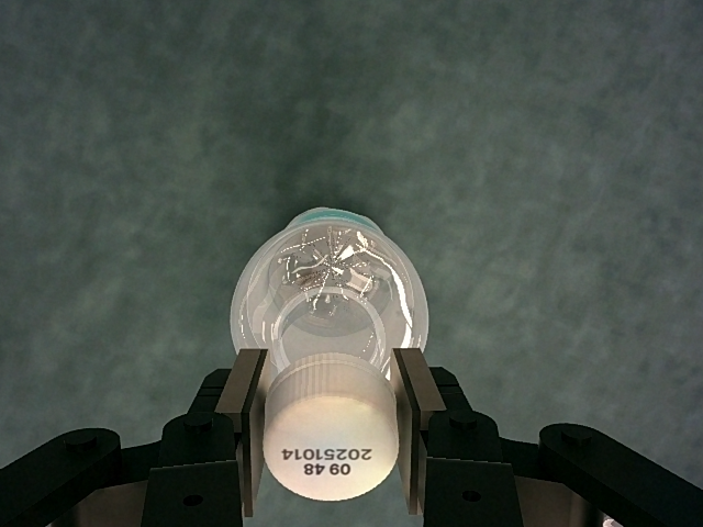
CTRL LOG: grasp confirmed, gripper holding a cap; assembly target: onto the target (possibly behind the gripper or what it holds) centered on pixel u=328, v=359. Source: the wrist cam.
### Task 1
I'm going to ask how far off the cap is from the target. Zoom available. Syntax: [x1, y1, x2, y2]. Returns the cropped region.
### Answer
[140, 187, 480, 527]
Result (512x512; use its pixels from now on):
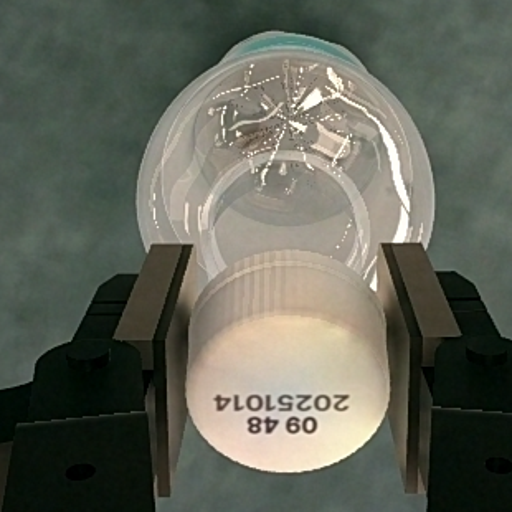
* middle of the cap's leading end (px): [288, 332]
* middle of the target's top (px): [284, 260]
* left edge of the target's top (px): [205, 259]
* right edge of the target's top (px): [362, 262]
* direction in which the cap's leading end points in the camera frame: [-0.03, -0.42, 0.91]
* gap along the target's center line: 5.8 mm
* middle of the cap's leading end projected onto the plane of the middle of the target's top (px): [288, 319]

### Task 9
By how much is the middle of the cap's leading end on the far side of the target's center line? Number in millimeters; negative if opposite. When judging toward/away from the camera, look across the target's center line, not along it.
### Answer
+9.8

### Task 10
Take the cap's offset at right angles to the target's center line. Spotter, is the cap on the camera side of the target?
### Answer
No

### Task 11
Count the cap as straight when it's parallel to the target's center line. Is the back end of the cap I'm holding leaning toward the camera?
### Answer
No.

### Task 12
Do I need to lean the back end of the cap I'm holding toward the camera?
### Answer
Yes.

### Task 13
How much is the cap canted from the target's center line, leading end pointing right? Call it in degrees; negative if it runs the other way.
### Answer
-0.8
